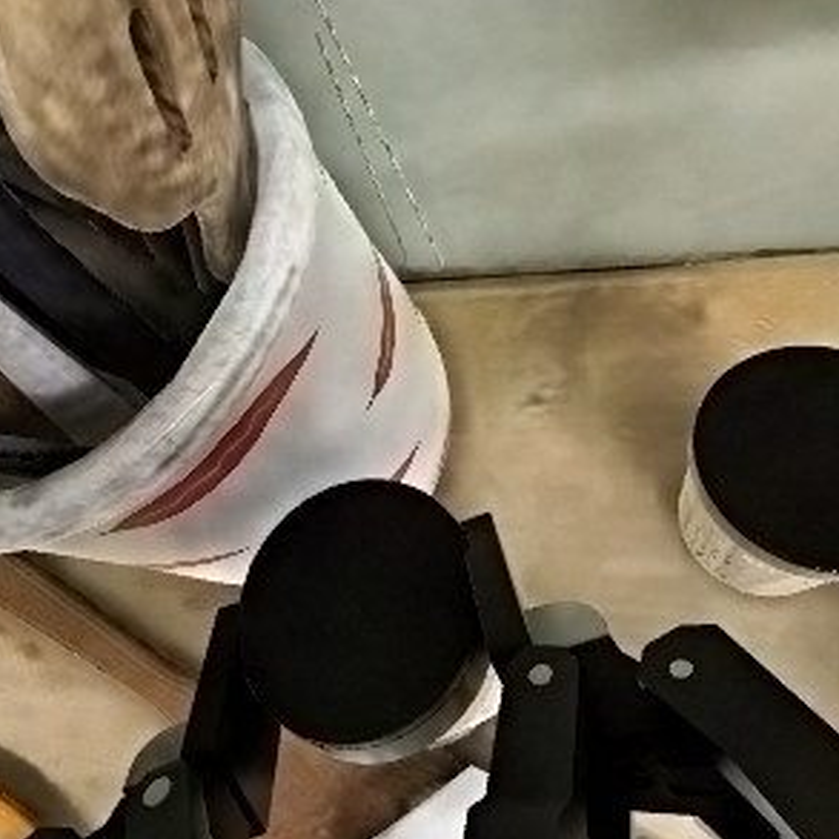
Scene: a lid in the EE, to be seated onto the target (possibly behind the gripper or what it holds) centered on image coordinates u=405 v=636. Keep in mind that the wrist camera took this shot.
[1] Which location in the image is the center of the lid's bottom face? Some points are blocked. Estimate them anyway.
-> [373, 619]
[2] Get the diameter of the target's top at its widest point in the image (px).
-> 209
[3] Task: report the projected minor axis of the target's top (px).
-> 181
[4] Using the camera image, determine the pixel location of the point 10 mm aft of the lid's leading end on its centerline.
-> [356, 601]
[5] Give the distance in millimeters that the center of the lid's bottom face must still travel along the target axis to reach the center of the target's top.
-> Can't tell exactly at this size: probably 26 to 47 mm. A closer look would help.
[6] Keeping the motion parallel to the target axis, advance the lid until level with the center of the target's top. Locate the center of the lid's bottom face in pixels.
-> [417, 623]
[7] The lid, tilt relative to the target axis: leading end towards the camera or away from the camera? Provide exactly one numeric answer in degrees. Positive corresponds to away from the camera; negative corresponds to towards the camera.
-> -4
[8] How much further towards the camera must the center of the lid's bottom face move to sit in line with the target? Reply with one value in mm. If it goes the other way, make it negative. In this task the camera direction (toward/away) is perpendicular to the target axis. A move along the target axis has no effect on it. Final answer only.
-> -3
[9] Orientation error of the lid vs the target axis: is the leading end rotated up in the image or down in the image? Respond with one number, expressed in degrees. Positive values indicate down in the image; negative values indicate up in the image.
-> 17
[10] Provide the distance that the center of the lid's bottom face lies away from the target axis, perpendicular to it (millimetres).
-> 4
